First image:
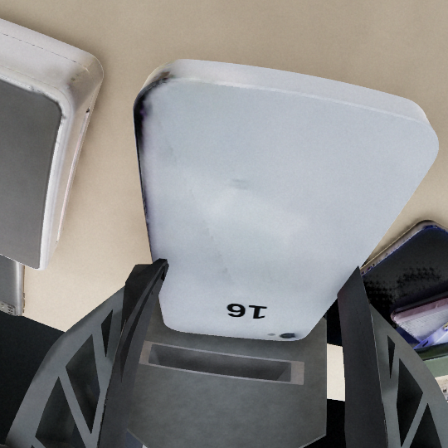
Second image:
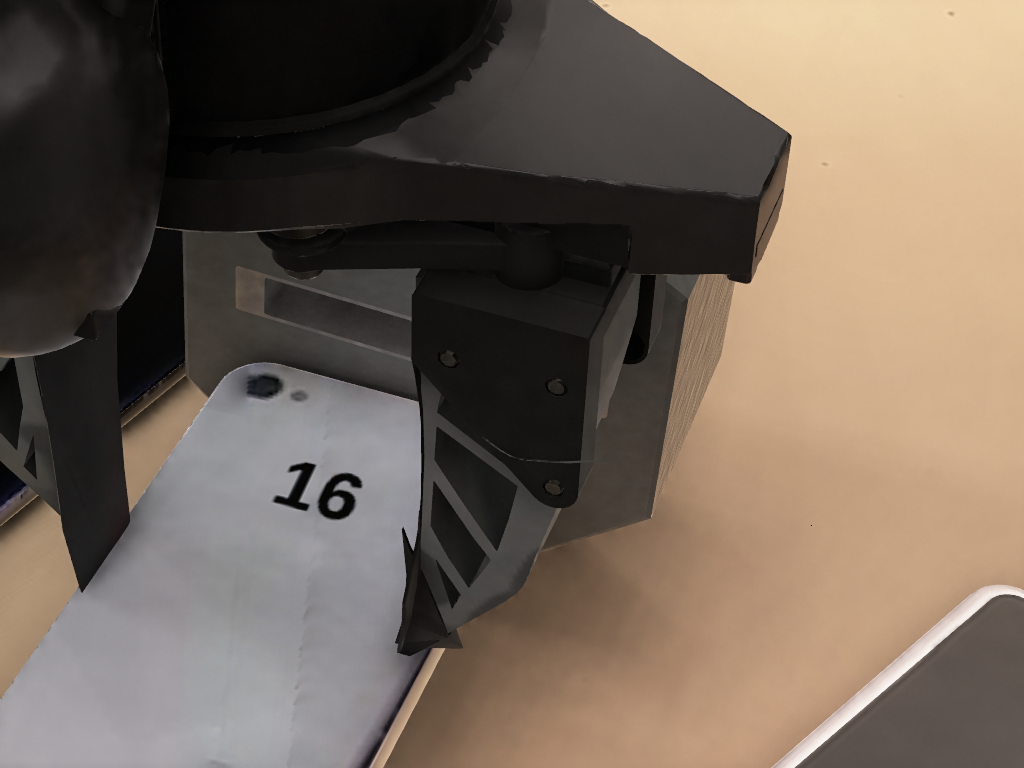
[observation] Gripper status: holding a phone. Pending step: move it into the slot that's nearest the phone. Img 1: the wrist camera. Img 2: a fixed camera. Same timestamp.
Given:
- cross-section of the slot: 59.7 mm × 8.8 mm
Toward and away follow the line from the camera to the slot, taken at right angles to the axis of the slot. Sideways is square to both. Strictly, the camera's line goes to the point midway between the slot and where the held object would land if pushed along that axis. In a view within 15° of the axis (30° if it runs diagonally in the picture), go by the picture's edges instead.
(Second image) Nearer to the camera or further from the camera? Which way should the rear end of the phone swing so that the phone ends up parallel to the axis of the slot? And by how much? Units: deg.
further, 0.2°
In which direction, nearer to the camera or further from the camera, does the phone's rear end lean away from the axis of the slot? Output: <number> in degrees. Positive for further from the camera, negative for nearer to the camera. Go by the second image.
-0.2
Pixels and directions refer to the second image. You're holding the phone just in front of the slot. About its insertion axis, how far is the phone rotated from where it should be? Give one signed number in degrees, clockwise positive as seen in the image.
-2.7°
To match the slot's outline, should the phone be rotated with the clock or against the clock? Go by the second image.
with
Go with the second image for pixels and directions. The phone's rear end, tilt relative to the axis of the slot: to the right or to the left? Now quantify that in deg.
left, 0.7°
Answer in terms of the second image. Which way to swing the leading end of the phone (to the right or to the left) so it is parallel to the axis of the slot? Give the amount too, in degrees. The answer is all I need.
left, 0.7°
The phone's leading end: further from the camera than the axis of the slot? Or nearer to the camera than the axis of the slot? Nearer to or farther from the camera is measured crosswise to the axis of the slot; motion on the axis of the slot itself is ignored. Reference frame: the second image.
further
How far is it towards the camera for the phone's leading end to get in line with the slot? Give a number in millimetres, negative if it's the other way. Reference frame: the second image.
16.3
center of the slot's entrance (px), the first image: (220, 364)
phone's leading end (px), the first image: (234, 328)
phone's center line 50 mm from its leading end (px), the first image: (251, 269)
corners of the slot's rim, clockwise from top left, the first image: (151, 343), (291, 362), (290, 382), (147, 363)
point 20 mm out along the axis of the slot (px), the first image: (223, 349)
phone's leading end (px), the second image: (389, 408)
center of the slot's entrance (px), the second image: (419, 342)
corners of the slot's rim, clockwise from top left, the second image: (264, 277), (581, 371), (576, 407), (264, 314)
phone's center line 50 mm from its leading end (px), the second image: (276, 597)
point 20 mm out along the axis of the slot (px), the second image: (378, 414)
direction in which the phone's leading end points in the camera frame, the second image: [0.34, -0.62, 0.71]
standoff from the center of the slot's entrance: 2.4 mm
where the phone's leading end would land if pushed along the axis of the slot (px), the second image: (394, 399)
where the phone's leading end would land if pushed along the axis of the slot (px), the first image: (234, 331)
